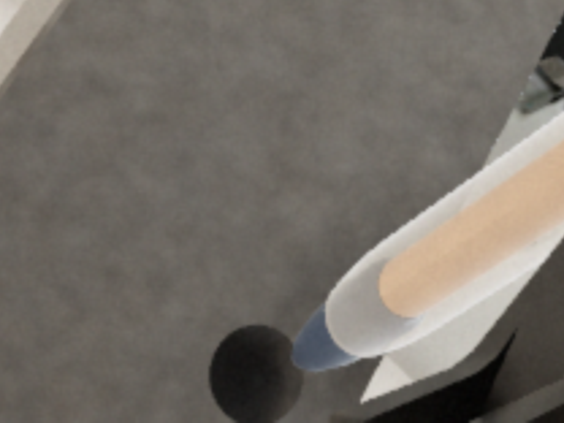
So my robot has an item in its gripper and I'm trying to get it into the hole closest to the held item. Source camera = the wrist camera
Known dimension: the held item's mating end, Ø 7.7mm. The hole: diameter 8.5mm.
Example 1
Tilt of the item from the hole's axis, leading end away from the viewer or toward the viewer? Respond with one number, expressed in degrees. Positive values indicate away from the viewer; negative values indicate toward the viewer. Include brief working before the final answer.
Leading end at (300, 358)
30 mm back along its center line: (479, 238)
If it were straight, that would be at (463, 293)
The difference has a component of 36.0 px away from the viewer
At about 12.29 px/mm, that's 36.0 / 12.29 = 2.9 mm
Its tail end leans asin(2.9 / 30) = 6° that way, so its leading end points toward the viewer
Final answer: -6

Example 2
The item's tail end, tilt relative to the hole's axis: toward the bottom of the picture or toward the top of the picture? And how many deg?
6° up

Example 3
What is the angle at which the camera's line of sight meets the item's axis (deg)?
30

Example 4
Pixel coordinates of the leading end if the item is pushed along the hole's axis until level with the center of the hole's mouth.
(254, 377)

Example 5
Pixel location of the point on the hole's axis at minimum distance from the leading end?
(302, 356)
